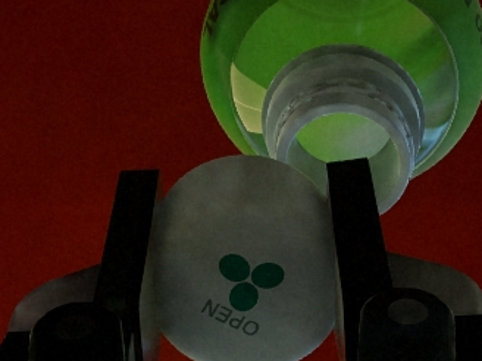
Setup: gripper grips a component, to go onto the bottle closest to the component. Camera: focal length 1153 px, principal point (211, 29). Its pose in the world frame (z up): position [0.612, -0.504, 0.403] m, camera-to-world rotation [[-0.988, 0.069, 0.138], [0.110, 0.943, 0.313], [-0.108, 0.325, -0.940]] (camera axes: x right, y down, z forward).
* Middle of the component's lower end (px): (245, 235)
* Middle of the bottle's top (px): (342, 165)
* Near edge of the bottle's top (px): (348, 102)
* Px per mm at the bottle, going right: 5.5
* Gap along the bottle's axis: 27.8 mm
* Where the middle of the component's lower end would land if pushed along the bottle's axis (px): (257, 162)
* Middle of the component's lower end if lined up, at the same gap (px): (342, 240)
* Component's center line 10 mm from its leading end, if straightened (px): (240, 267)
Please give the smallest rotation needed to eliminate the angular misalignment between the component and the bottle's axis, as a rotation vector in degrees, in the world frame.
[0, 5, 0]
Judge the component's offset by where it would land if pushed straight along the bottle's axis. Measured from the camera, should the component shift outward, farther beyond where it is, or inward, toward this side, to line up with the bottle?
Inward
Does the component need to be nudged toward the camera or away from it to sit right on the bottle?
Toward it
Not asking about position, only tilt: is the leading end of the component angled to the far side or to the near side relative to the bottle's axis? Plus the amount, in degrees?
1° to the far side
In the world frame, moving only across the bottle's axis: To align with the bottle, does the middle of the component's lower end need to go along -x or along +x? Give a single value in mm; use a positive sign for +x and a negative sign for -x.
-15.6
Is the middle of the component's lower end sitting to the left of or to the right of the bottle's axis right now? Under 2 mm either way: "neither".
Left
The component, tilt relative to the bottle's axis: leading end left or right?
Left
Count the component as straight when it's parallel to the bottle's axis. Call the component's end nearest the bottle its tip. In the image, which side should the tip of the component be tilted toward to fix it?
Right
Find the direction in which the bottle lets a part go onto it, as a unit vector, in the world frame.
[0.00, 0.00, -1.00]
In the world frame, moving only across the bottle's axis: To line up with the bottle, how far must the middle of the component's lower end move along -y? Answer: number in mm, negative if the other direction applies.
-1.6
